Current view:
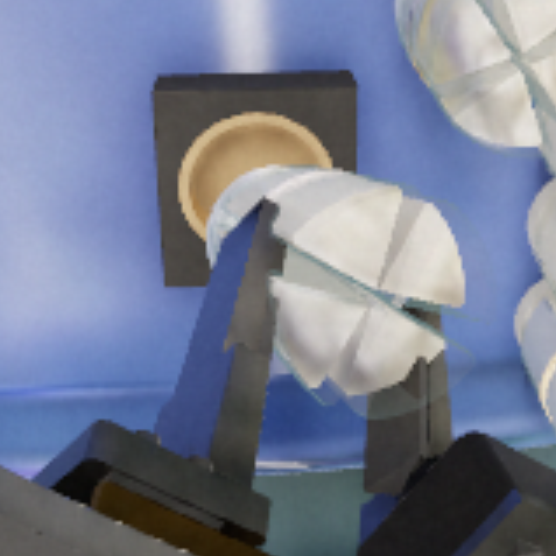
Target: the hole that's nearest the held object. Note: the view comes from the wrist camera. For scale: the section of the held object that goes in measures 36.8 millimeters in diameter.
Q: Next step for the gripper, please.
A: Swing the held object's rear end 15 degrees left and 14 degrees away from the camera, pivoting on its leading end. Shift the held object 3.7 mm left. Then guide it straight in.
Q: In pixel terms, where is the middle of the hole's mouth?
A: [256, 188]
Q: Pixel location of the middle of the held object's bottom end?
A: [273, 235]
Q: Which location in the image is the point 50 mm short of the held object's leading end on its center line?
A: [341, 276]
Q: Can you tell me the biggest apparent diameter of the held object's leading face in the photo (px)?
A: 140 px
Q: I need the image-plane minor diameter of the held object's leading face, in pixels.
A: 131 px
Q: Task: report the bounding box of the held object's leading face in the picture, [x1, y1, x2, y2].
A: [205, 165, 339, 302]
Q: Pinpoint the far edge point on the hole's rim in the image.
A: [261, 249]
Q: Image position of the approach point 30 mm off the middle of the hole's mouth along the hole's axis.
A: [259, 230]
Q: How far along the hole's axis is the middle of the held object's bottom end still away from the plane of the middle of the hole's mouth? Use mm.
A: Unclear at this size: probably 23 to 50 mm. A closer look would settle it.
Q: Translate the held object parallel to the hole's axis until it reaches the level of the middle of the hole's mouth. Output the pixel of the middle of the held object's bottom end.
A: [269, 187]
